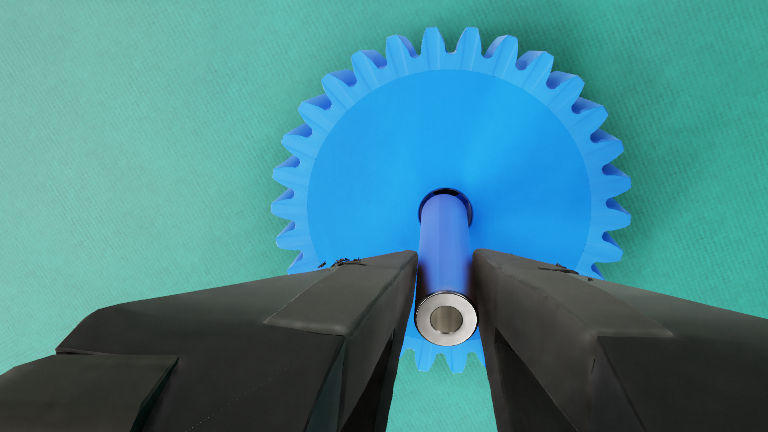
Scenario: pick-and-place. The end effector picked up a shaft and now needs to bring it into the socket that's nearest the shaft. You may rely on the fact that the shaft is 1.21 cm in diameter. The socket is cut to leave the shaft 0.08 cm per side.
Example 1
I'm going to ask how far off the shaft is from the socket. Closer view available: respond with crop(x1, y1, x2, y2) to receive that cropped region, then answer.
crop(380, 160, 520, 300)
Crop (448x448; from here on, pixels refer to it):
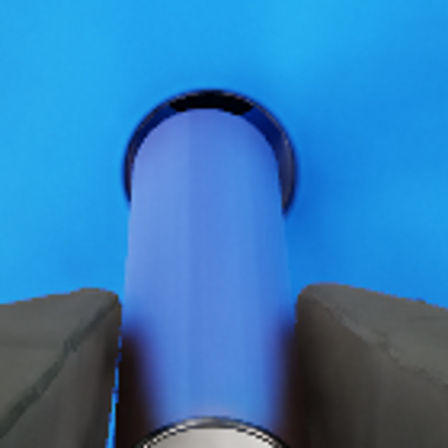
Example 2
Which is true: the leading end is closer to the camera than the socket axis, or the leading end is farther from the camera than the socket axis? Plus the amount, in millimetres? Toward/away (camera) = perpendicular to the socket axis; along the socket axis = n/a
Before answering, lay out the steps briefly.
Leading end at [205, 175], socket at [209, 174]
Gap along the axis ≈ 1.8 mm
Pushed straight in, it lands at [205, 169]
Its miss has a component of 4.6 px closer to the camera
Scale that way ≈ 11.35 px/mm
Offset = 4.6 / 11.35 = 0.4 mm
So: 0.4 mm closer
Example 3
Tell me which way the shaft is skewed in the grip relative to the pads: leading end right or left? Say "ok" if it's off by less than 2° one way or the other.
ok
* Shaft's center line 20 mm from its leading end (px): [207, 274]
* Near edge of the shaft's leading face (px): [207, 107]
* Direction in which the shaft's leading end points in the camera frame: [0.09, -0.37, 0.93]
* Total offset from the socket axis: 0.6 mm
